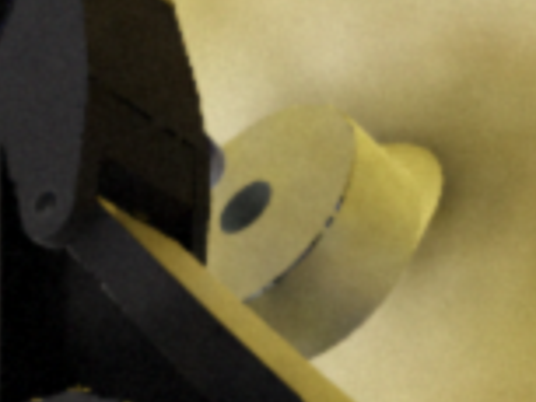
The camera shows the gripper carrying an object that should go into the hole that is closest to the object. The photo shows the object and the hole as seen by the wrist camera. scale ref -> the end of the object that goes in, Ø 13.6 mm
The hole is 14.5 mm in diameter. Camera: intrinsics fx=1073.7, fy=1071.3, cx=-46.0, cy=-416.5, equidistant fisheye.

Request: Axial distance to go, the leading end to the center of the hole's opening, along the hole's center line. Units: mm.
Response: 7.9 mm
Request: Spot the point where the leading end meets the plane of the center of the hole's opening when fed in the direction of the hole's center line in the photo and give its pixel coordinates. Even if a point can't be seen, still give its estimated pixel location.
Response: [234, 198]
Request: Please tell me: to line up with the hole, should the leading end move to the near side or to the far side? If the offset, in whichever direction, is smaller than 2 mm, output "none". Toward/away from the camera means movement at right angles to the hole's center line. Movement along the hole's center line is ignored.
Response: Near side
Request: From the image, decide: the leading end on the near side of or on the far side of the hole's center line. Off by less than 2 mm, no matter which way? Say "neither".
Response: Far side
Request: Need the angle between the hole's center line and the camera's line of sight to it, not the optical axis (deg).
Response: 58 degrees
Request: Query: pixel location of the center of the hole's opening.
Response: [245, 206]
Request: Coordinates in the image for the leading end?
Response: [211, 179]
